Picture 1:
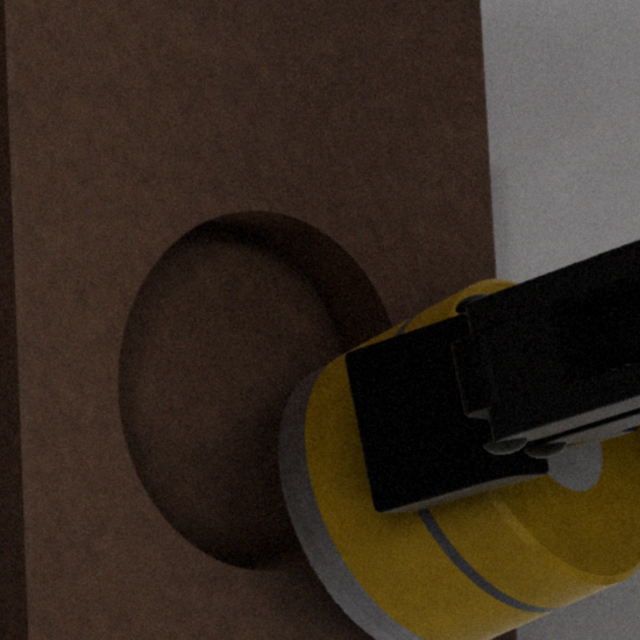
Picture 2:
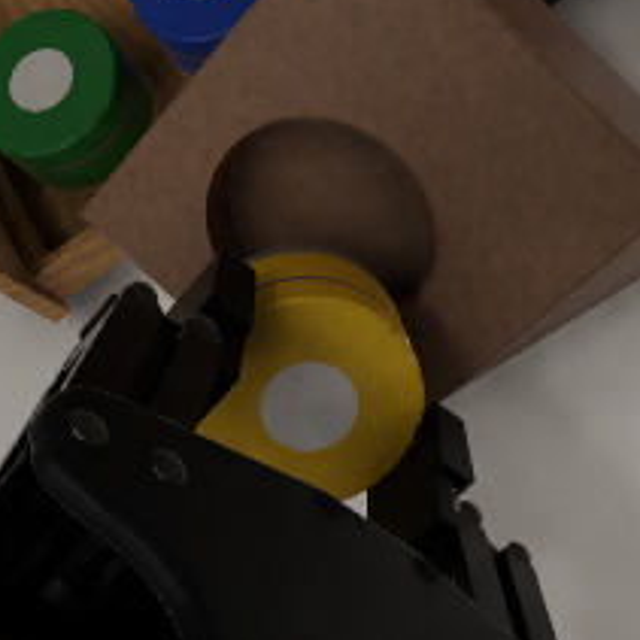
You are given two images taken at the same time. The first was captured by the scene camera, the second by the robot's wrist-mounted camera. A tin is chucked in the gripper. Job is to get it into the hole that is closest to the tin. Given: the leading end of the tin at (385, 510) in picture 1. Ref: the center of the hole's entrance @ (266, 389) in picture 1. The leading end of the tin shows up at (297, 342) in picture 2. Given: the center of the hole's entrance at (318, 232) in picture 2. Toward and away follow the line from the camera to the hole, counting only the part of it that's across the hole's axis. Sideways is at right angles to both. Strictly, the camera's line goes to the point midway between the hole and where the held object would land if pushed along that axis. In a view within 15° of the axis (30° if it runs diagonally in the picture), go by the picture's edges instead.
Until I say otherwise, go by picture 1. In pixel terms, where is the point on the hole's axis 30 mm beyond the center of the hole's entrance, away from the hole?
(427, 374)

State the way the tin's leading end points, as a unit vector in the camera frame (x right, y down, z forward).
[-0.69, 0.43, 0.58]

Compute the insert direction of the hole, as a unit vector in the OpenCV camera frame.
[-0.58, 0.12, 0.81]

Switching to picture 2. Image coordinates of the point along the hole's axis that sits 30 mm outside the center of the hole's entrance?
(263, 306)

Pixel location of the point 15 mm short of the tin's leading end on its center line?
(303, 376)

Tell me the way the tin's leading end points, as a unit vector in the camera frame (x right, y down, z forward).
[-0.11, -0.33, 0.94]

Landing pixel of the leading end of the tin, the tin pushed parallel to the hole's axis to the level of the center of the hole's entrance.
(311, 321)

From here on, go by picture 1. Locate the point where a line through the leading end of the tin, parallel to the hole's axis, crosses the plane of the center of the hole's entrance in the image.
(342, 511)

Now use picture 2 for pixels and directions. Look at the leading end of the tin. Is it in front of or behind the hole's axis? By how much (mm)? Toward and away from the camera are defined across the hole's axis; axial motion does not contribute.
behind, 16.8 mm

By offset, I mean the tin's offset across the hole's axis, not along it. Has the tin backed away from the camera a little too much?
Yes

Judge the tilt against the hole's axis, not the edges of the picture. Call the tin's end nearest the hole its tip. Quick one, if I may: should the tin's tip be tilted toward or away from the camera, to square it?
Toward

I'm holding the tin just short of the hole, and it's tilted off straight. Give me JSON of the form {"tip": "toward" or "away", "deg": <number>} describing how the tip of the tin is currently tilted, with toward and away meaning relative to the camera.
{"tip": "away", "deg": 18}

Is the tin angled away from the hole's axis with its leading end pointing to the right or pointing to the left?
left

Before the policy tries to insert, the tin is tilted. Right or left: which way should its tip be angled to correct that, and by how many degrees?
Right, 15 degrees

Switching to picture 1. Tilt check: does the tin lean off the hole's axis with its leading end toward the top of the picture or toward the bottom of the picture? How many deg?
down, 19 degrees

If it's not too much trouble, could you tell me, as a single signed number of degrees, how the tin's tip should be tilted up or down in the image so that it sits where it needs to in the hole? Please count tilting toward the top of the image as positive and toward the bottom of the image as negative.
+19°
